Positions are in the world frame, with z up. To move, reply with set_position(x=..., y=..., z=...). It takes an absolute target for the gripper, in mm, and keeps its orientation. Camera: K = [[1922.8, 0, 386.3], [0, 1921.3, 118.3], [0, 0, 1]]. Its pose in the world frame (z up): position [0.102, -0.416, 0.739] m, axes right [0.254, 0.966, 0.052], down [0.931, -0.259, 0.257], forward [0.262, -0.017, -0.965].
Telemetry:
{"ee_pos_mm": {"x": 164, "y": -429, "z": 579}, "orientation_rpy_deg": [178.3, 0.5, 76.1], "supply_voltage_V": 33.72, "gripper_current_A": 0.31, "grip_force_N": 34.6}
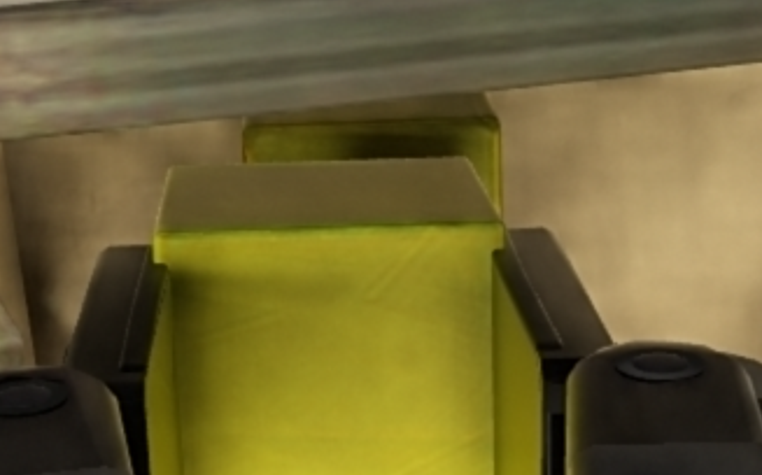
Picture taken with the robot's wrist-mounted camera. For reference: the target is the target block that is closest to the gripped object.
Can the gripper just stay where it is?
set_position(x=164, y=-429, z=579)

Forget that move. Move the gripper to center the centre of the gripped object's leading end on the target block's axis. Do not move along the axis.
set_position(x=169, y=-424, z=579)
